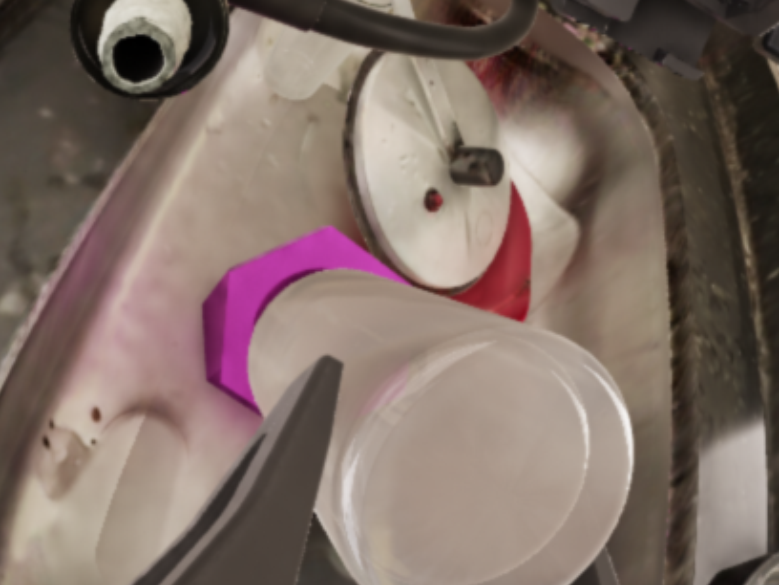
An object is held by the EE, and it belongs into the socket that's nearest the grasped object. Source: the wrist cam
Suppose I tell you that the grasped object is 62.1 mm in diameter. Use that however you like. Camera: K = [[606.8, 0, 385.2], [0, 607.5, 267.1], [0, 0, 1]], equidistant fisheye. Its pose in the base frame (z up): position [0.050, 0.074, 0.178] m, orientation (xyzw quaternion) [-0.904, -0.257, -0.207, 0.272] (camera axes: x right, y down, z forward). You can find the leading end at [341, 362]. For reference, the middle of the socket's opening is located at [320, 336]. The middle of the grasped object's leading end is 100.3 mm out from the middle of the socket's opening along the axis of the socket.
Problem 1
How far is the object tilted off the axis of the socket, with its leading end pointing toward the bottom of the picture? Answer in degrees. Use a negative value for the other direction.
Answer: 0
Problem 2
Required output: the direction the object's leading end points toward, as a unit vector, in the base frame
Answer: [0.00, 0.53, -0.85]
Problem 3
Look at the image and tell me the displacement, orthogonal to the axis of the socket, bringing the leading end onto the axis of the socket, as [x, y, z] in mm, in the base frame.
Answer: [10.7, -2.3, -1.4]
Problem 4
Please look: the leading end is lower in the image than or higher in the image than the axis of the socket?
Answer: Higher
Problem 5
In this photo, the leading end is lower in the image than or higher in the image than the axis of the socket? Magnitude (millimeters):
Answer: 9 mm higher
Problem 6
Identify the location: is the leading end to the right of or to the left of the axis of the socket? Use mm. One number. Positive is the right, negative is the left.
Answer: -7
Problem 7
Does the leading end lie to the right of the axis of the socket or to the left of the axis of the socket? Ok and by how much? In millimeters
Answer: 7 mm left
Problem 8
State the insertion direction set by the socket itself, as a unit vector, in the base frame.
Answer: [0.00, 0.53, -0.85]
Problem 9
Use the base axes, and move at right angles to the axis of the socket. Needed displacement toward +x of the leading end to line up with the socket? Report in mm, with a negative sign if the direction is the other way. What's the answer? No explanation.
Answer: 11
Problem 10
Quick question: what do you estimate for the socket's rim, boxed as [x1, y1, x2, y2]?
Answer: [252, 268, 386, 401]
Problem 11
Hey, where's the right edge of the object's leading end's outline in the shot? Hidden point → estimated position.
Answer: [431, 357]
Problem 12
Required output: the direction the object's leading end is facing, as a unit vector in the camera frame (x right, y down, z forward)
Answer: [-0.25, -0.05, 0.97]
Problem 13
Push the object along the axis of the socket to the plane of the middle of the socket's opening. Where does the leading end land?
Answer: [305, 319]
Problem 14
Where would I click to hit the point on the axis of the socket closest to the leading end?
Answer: [363, 386]
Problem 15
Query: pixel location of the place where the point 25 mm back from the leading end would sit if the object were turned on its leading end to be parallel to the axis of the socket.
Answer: [357, 380]
